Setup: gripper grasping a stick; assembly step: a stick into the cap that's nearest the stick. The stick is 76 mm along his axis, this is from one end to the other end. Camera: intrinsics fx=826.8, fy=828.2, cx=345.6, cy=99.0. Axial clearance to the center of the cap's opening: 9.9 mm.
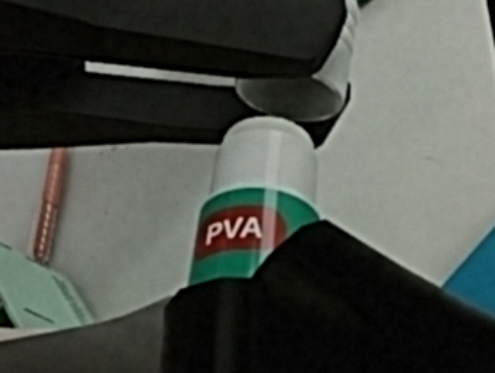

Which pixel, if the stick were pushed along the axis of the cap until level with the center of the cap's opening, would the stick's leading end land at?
(279, 94)
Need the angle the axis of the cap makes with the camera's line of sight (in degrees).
62
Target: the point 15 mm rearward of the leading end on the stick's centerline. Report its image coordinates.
(261, 217)
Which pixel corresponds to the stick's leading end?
(269, 144)
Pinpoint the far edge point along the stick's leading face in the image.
(264, 171)
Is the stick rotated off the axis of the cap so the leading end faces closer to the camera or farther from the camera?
farther
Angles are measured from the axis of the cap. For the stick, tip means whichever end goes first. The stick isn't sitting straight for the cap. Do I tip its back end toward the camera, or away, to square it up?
Away
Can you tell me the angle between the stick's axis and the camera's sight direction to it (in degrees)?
51
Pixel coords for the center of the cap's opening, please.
(289, 95)
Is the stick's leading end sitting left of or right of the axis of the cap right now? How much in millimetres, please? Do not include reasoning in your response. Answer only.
1.7 mm left
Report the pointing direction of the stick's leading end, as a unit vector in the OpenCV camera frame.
[0.02, -0.74, 0.68]
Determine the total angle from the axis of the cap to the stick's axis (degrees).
15
